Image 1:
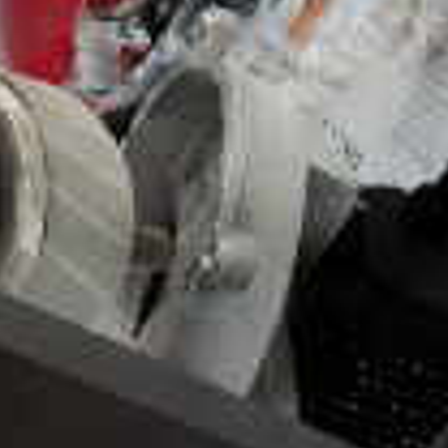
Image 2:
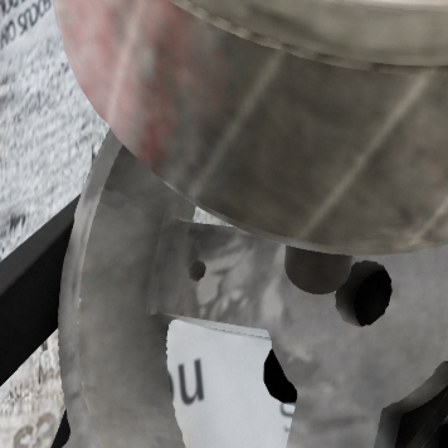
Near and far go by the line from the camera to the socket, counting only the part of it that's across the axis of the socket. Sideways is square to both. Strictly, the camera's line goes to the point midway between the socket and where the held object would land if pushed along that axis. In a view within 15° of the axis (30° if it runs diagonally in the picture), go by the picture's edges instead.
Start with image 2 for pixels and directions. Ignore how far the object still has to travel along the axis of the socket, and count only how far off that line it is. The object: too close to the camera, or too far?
Too far
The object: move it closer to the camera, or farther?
Closer
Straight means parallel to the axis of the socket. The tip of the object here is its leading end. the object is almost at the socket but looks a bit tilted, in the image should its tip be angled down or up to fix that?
its tip should be angled up.
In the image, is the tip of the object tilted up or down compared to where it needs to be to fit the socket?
down
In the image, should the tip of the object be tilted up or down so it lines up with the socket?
up
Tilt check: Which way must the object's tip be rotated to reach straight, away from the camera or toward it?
The tip must be rotated 31° toward the camera.
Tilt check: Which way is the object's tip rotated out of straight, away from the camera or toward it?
The tip is rotated 31° away from the camera.
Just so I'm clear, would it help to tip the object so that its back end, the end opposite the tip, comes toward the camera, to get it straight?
No
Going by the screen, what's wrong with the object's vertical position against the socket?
It's high
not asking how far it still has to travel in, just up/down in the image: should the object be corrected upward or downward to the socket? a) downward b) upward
a
